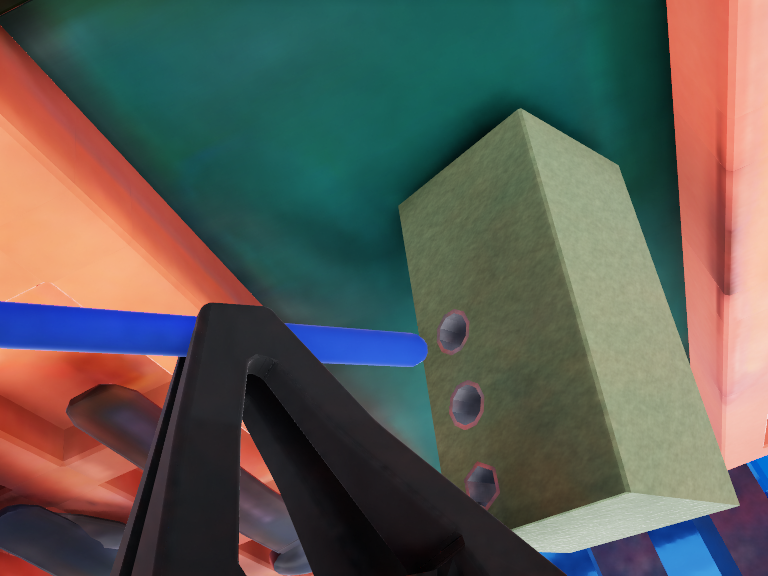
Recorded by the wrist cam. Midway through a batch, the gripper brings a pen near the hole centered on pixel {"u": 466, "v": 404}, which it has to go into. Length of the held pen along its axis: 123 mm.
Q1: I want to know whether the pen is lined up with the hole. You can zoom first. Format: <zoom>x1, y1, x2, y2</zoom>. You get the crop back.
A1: <zoom>320, 250, 530, 460</zoom>
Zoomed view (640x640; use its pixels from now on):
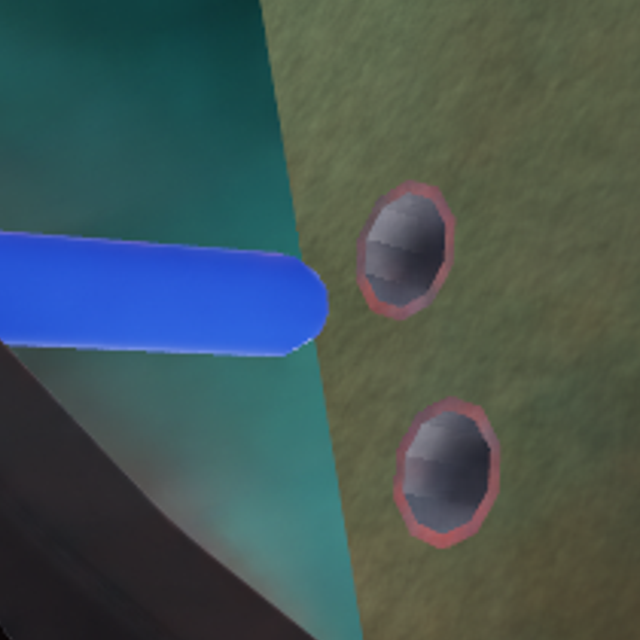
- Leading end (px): (305, 306)
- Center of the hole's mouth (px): (446, 471)
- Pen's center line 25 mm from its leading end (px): (21, 288)
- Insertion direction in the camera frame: [0.77, 0.24, 0.60]
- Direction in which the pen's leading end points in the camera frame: [0.82, 0.10, 0.56]
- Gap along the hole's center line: 12.5 mm
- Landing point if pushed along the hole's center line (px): (422, 335)
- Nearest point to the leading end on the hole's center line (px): (326, 447)

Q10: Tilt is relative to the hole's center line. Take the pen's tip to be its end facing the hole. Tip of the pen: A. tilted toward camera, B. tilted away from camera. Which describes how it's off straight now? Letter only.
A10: A

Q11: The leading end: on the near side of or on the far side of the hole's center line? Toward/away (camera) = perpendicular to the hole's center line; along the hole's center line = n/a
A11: Far side

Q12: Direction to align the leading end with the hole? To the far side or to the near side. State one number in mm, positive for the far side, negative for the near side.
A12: -5.7

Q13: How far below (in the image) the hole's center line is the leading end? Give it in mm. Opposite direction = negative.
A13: -9.9

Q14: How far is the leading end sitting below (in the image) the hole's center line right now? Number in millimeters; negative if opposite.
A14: -9.9

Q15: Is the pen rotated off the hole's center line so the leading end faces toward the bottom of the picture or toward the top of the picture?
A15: Up

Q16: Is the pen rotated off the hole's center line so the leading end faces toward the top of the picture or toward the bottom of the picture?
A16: Up
